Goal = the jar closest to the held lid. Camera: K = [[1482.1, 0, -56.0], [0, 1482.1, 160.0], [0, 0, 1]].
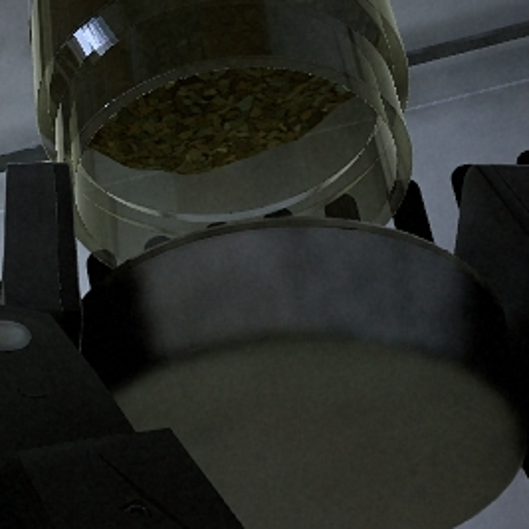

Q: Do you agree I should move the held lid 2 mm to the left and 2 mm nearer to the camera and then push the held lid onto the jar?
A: Not yet. Tilt the held lid's back end 3° to the right, pivoting on its leading end. Then make that move, and slide it straight on.
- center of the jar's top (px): (233, 186)
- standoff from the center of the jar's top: 23 mm
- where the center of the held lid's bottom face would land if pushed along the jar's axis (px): (250, 193)
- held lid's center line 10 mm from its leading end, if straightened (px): (292, 432)
